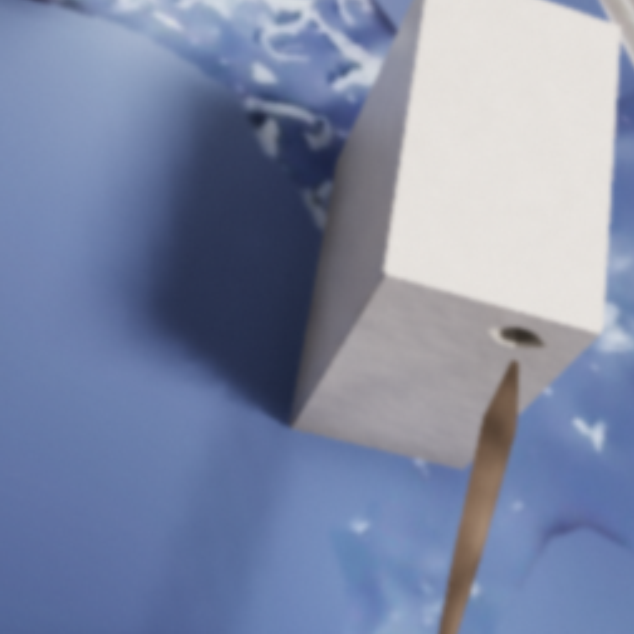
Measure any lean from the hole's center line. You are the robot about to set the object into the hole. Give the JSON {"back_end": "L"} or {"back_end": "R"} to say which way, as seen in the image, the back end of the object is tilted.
{"back_end": "L"}

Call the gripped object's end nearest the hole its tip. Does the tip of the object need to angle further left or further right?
Further left

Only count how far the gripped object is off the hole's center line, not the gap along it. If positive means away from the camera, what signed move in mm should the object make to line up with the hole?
-2.8 mm

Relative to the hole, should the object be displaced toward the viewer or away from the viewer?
Toward the viewer

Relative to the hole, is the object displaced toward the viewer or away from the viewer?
Away from the viewer
